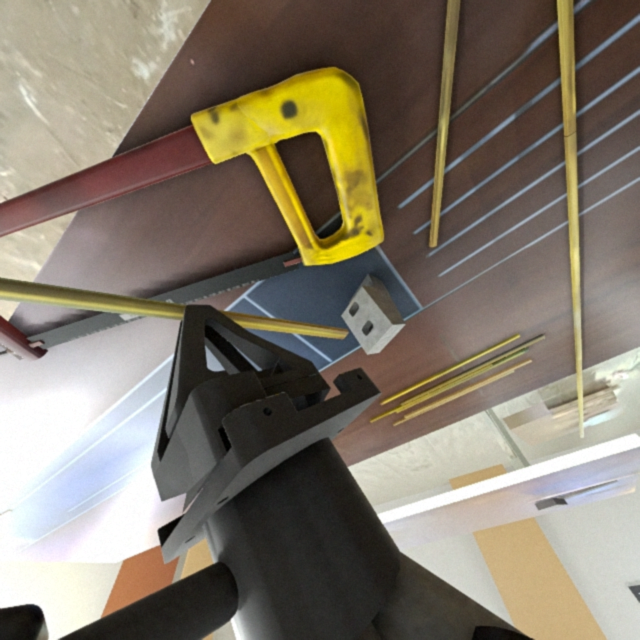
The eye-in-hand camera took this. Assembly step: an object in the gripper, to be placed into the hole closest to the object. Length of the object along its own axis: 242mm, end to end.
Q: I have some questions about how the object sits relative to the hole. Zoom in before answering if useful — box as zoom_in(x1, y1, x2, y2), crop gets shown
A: zoom_in(300, 290, 400, 390)
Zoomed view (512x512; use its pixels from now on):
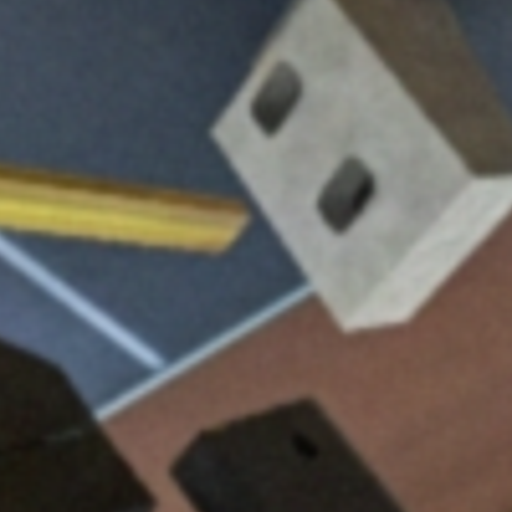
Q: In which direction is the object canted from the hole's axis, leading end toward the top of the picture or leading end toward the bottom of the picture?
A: Down
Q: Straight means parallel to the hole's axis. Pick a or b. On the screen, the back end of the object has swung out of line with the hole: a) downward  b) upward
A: b
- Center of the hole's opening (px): (345, 195)
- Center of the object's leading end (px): (229, 226)
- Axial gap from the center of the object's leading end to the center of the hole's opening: 33.2 mm
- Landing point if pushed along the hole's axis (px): (356, 217)
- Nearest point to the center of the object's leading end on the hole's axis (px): (219, 202)
